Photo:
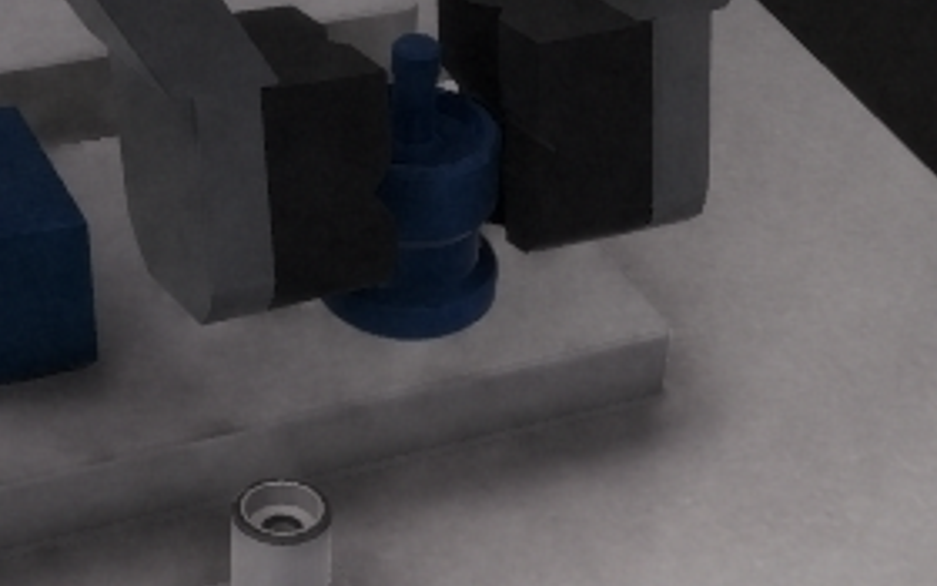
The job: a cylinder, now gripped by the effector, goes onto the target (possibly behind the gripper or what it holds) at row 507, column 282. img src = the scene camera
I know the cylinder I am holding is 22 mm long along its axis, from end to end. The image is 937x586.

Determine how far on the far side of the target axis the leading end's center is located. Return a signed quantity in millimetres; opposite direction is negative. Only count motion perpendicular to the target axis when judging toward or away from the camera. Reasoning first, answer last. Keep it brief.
Leading end at [405, 289], target at [282, 507]
Gap along the axis ≈ 20.8 mm
Pushed straight on, it lands at [394, 488]
Its miss has a component of 24.1 px away from the camera
Scale that way ≈ 7.69 px/mm
Offset = 24.1 / 7.69 = 3.1 mm
Answer: 3.1

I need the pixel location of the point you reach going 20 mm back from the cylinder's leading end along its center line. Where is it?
[418, 69]

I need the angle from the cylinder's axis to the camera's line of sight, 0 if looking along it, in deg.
54°

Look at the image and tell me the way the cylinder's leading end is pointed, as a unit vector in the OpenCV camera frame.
[-0.13, 0.73, 0.67]

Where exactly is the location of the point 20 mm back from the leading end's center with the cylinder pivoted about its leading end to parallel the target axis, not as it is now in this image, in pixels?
[418, 69]

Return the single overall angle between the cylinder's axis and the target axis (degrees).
0°
